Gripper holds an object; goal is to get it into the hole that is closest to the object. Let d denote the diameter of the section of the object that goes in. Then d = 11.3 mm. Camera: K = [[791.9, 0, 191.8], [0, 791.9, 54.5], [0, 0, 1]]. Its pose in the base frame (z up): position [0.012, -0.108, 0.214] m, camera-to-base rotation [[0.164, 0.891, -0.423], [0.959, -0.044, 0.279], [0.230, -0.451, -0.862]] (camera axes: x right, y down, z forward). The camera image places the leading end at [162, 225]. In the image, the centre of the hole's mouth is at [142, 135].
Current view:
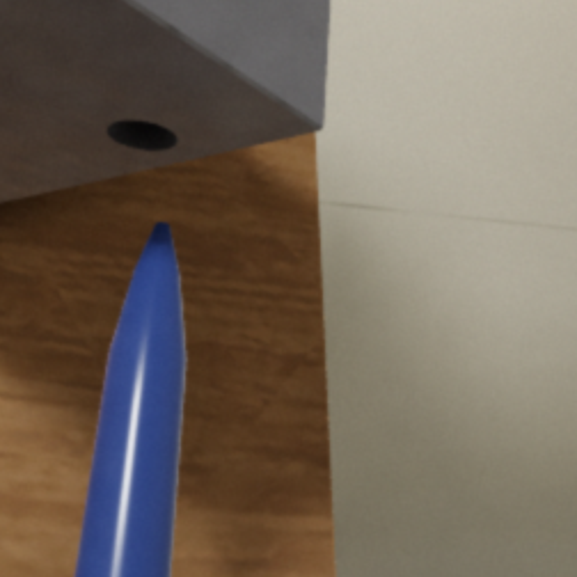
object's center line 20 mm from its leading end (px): [148, 351]
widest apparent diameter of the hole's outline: 72 px
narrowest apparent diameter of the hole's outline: 28 px
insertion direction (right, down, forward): [0.13, -0.86, 0.49]
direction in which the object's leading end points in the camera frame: [0.08, -0.76, 0.65]
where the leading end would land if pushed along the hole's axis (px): [176, 134]
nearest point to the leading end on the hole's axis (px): [126, 226]

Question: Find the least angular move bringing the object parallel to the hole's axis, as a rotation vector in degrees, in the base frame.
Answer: [3, 11, 0]

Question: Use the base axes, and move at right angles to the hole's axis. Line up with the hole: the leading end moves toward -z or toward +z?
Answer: -z

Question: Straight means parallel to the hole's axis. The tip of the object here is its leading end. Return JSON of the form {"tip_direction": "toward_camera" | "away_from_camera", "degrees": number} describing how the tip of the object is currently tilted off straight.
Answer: {"tip_direction": "away_from_camera", "degrees": 11}

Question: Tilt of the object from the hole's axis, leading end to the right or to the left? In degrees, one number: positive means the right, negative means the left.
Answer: -2

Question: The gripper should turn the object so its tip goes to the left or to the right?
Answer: So the tip goes to the right.

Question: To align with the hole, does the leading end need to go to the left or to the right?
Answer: left

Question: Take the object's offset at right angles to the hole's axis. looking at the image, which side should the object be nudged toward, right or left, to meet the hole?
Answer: left

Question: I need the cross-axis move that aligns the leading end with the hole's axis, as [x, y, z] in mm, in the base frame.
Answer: [-1.6, -5.0, -3.9]

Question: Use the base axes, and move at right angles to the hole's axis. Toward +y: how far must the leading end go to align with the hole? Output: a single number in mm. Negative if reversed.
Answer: -5.0

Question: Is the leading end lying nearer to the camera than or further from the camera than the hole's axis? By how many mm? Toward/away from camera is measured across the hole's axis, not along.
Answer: 3.2 mm nearer

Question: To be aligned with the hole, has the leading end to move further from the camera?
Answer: yes
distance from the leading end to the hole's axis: 6.5 mm
